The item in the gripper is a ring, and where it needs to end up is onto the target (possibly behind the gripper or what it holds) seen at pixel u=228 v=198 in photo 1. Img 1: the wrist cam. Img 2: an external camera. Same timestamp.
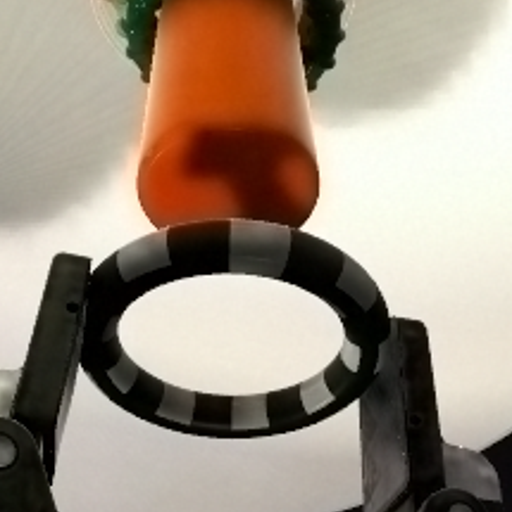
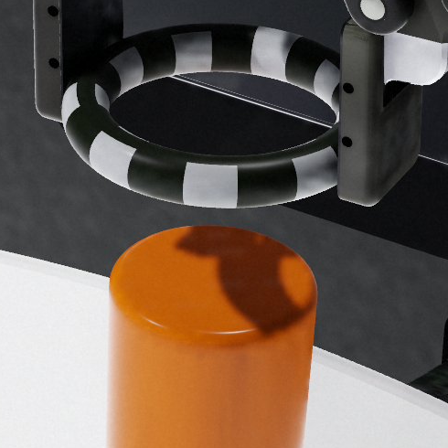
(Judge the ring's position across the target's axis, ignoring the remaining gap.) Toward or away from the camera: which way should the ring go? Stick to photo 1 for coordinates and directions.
Toward the camera

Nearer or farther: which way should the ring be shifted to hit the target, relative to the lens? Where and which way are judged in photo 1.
Nearer

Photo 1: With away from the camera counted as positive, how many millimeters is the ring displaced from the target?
1.9 mm
